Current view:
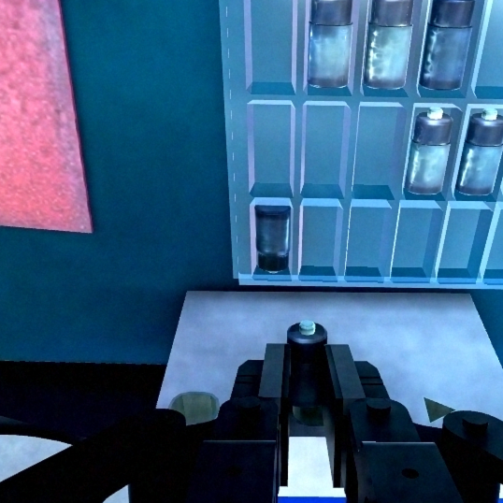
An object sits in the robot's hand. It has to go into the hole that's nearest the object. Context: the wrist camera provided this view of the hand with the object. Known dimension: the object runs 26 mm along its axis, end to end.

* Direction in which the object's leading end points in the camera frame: [-0.01, 0.87, 0.49]
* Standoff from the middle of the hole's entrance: 0.31 cm
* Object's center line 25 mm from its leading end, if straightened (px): [307, 333]
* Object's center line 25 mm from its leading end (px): [307, 327]
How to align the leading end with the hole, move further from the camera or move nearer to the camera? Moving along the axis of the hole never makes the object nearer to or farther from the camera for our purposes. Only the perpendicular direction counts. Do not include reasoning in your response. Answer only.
Nearer
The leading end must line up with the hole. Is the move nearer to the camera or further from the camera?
Nearer
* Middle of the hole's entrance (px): [315, 408]
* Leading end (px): [305, 397]
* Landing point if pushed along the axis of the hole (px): [305, 404]
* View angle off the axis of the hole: 42.1°
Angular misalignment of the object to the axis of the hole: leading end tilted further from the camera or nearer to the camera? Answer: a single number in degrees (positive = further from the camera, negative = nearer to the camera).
-5.8
